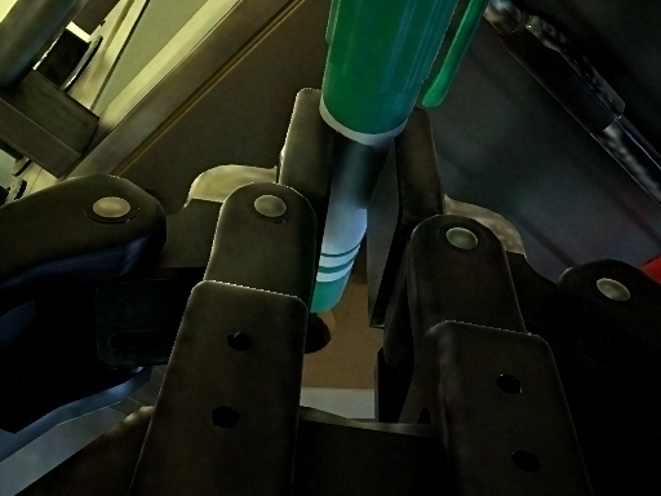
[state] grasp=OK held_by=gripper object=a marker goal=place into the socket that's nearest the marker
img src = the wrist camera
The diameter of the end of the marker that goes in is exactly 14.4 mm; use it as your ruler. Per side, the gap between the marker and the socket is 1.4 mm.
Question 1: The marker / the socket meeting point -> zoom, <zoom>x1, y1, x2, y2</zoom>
<zoom>160, 150, 420, 410</zoom>
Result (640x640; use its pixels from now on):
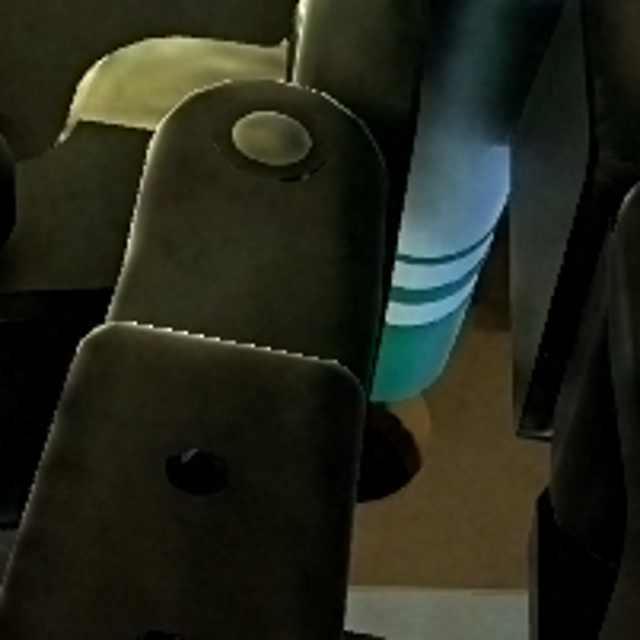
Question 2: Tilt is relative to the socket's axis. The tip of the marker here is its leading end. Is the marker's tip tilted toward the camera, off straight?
No.
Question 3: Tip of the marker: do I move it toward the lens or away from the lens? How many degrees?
Toward the lens, 4°
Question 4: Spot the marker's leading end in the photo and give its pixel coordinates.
(380, 336)
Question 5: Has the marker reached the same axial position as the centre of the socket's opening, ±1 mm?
No
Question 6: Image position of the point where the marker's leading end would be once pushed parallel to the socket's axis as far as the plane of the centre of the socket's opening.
(365, 391)
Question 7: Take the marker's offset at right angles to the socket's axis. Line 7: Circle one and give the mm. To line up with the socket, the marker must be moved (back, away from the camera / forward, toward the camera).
Forward, toward the camera, 4.5 mm
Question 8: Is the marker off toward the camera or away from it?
away
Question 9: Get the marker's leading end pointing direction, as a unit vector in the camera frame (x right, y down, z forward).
[-0.12, 0.39, 0.91]
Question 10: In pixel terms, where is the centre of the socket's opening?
(352, 427)
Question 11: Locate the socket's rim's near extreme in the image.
(332, 500)
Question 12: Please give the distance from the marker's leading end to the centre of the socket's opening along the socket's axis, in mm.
14.5 mm
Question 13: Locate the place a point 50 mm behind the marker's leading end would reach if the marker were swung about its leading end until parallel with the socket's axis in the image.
(452, 78)
